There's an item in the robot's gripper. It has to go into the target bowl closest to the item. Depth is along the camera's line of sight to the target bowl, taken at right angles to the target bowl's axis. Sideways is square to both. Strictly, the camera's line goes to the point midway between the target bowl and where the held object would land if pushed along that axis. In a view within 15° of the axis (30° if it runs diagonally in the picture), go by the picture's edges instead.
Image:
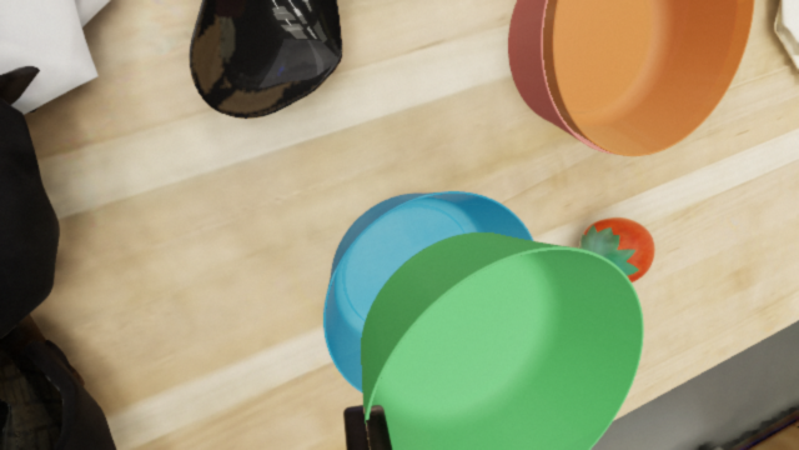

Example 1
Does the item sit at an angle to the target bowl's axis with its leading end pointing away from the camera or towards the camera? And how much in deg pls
Towards, 3 deg
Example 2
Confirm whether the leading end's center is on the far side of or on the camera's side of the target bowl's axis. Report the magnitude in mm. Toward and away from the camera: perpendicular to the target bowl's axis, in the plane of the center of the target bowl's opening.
Far side, 1.0 mm
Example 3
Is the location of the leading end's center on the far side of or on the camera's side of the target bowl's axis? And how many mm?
Far side, 1.0 mm
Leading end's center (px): (458, 327)
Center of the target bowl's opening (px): (440, 305)
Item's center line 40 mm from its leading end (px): (507, 383)
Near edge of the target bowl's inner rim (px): (371, 225)
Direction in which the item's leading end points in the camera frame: [-0.35, -0.33, 0.88]
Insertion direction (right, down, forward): [-0.32, -0.30, 0.90]
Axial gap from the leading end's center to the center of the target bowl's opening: 19.8 mm
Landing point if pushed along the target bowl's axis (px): (441, 307)
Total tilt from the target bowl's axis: 3 deg
